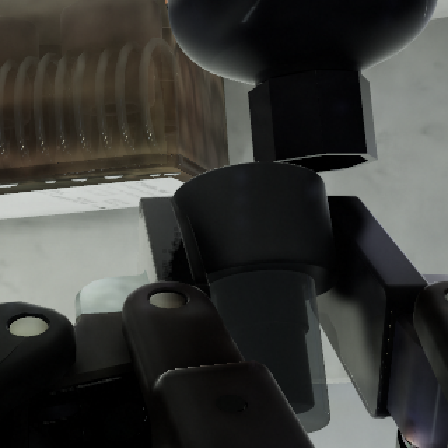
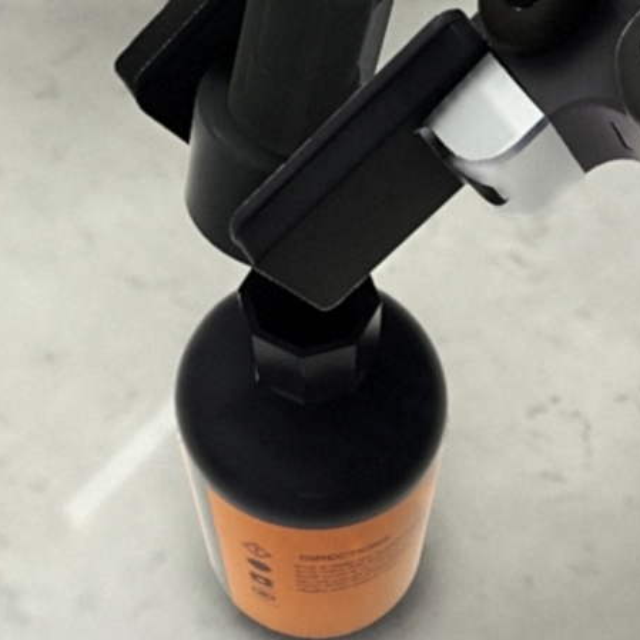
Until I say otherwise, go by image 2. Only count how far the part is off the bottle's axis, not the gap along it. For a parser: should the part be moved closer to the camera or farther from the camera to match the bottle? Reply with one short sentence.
It should be moved closer to the camera.
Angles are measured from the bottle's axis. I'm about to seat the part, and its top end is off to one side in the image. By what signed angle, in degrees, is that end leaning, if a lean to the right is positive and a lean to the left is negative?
13°
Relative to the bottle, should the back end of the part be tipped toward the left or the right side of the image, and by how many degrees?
Toward the left side, 13 degrees
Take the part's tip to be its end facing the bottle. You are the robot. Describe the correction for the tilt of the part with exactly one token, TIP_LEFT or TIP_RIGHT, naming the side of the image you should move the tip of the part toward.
TIP_RIGHT
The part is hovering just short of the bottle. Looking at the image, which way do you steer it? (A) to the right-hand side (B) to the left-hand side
A
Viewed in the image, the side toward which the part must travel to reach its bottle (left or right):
Right
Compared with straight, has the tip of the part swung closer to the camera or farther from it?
closer
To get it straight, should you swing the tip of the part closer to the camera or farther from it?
farther
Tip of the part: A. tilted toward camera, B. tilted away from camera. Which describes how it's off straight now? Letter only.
A
